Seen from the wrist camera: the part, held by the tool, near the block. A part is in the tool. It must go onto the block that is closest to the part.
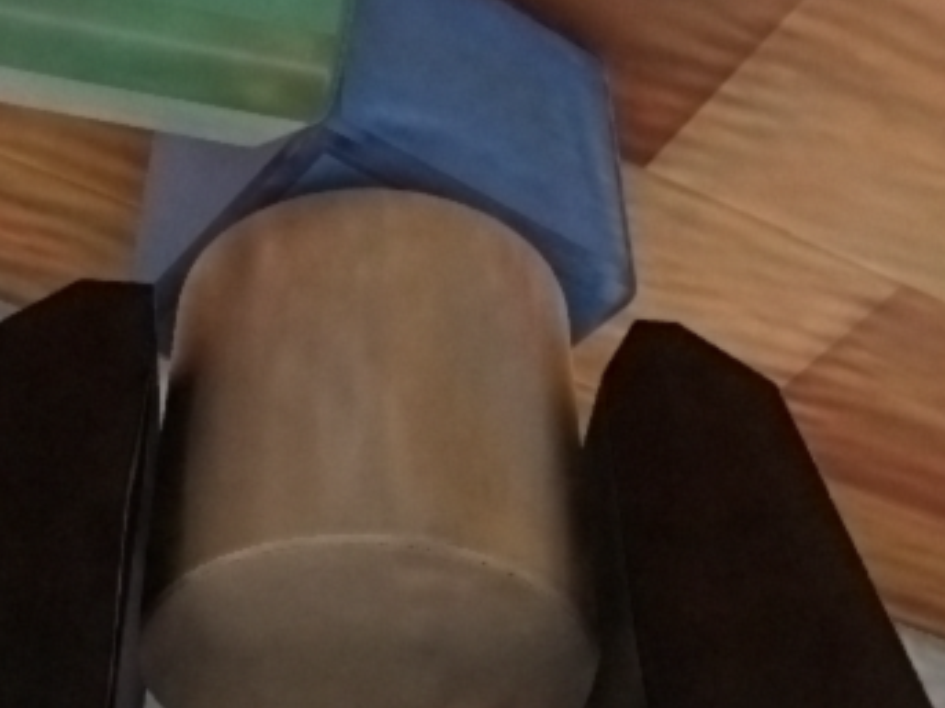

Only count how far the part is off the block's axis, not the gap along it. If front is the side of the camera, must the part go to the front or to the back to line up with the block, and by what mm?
To the back, 2.4 mm.
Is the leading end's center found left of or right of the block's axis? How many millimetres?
left, 0.1 mm
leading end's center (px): (371, 320)
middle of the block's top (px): (373, 321)
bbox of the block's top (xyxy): [115, 127, 646, 479]
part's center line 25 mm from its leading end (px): (366, 619)
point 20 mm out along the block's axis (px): (368, 546)
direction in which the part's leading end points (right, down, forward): [0.05, -0.66, 0.75]
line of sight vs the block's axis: 49.5 deg
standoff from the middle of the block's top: 1.9 mm
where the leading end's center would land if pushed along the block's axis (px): (372, 301)
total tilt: 0.2 deg
